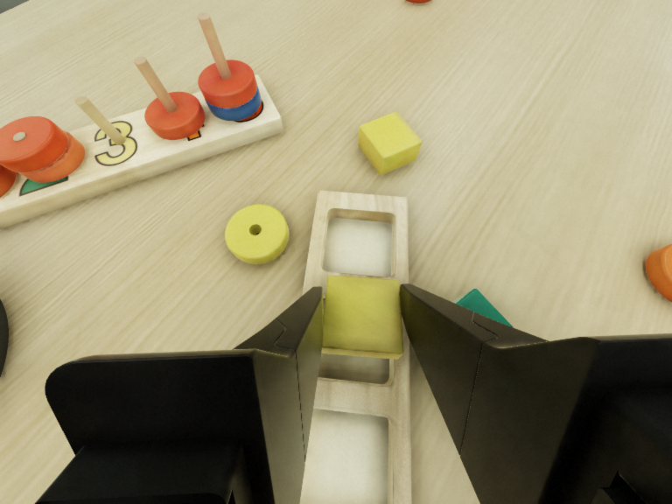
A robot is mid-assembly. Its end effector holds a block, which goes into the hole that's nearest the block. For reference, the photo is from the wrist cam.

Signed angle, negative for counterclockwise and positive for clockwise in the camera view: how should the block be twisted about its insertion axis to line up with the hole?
2°
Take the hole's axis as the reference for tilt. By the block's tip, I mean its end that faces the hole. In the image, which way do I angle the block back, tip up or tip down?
Tip up
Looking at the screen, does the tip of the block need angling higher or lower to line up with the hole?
Higher
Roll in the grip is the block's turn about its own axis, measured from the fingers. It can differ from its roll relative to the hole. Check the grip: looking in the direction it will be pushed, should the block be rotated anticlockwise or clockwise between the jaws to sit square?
It should be rotated anticlockwise between the jaws.
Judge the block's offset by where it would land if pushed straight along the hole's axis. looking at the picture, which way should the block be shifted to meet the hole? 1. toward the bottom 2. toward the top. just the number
1
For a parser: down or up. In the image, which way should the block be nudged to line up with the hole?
down
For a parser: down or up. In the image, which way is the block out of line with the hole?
up
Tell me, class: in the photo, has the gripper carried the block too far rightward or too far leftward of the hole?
It has carried it too far rightward.
